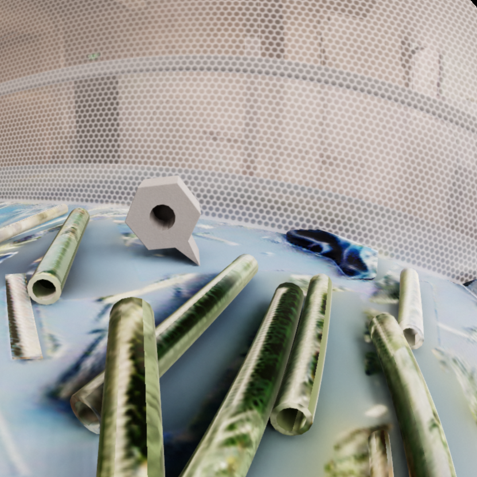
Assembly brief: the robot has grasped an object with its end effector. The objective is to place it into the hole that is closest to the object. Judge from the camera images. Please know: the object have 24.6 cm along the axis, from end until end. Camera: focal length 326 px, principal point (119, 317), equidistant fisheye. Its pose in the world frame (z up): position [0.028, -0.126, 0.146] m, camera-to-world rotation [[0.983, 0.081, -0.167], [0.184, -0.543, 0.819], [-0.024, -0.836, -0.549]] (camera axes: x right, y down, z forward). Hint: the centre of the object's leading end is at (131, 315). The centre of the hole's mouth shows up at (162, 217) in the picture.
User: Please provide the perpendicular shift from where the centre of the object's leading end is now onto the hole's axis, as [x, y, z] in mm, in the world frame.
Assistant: [4.6, 0.0, 5.1]

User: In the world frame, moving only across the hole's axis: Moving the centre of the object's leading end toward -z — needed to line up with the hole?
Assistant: no

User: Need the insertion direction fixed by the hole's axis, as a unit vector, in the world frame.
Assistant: [0.00, 1.00, 0.00]

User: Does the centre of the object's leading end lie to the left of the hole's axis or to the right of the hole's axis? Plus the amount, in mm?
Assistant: 3.4 mm left

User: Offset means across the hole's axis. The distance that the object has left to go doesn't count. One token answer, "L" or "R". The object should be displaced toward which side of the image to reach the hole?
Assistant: R

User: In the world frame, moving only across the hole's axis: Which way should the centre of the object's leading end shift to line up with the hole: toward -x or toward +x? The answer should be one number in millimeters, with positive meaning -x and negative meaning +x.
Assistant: -4.6

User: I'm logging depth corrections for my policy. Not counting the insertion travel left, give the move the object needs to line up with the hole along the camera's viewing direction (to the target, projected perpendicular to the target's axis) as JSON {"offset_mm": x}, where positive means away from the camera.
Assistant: {"offset_mm": -5.9}

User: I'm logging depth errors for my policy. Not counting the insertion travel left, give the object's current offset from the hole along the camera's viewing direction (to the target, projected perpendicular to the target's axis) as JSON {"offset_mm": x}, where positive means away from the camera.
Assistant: {"offset_mm": 5.9}

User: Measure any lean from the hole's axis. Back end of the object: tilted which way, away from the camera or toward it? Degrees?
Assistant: Away from the camera, 2.9°

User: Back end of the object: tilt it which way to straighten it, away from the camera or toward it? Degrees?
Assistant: Toward the camera, 2.9°

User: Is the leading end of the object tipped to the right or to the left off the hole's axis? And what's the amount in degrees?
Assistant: 9.6 degrees left

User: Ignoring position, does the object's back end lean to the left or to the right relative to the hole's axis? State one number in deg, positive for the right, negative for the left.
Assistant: 9.6

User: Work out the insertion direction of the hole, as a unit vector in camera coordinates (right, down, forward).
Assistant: [0.18, -0.54, 0.82]

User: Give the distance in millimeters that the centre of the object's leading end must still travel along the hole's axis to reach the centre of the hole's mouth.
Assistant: Can't tell exactly at this size: about 162 to 197 mm. A closer look would help.

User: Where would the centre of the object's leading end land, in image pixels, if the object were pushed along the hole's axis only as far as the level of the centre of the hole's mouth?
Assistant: (157, 222)
